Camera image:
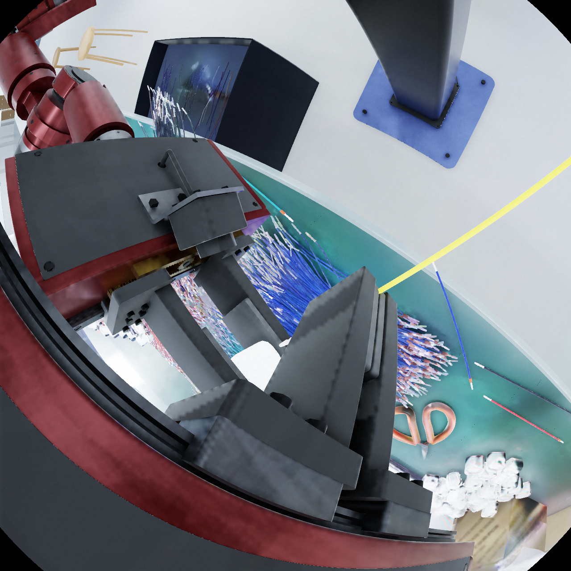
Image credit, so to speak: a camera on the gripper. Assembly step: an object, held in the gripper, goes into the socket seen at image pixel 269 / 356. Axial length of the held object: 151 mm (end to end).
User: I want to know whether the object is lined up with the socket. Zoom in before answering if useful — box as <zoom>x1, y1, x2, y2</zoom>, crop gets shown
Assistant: <zoom>220, 300, 320, 400</zoom>
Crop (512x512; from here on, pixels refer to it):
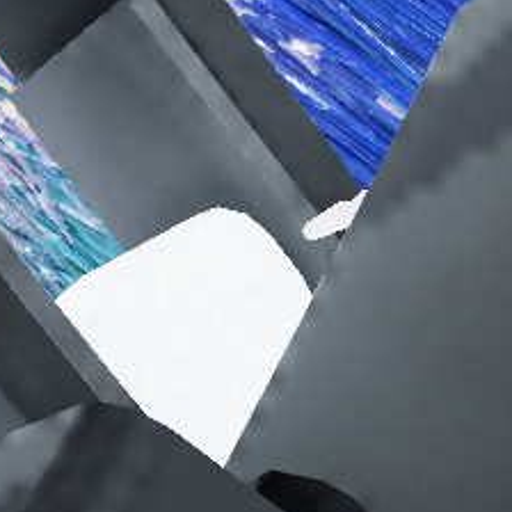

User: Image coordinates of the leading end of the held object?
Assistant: (309,232)

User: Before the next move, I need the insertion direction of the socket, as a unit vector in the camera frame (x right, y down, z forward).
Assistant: [-0.63, 0.47, 0.62]

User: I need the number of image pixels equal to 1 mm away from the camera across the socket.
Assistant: 7.5

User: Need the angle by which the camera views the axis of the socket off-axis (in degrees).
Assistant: 41 degrees

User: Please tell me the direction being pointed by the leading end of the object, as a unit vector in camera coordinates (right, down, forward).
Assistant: [-0.62, 0.47, 0.63]

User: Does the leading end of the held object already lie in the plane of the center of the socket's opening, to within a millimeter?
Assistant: no

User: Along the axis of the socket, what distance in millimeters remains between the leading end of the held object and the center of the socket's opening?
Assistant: 12.7 mm

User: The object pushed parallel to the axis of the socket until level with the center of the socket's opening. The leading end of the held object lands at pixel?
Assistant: (229,270)

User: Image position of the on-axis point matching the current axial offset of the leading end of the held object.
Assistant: (336,252)

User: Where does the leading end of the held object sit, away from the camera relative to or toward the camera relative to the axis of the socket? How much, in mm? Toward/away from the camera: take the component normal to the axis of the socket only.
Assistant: toward, 2.0 mm

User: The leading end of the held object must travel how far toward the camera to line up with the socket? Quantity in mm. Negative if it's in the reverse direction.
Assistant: -2.0

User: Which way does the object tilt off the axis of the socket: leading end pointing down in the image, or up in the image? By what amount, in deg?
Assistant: down, 1 degree

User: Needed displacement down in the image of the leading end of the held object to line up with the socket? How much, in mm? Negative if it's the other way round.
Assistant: 2.8

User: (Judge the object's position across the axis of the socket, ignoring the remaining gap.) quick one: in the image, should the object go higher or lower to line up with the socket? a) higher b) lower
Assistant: b

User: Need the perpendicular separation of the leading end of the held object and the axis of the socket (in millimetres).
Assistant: 3.4 mm
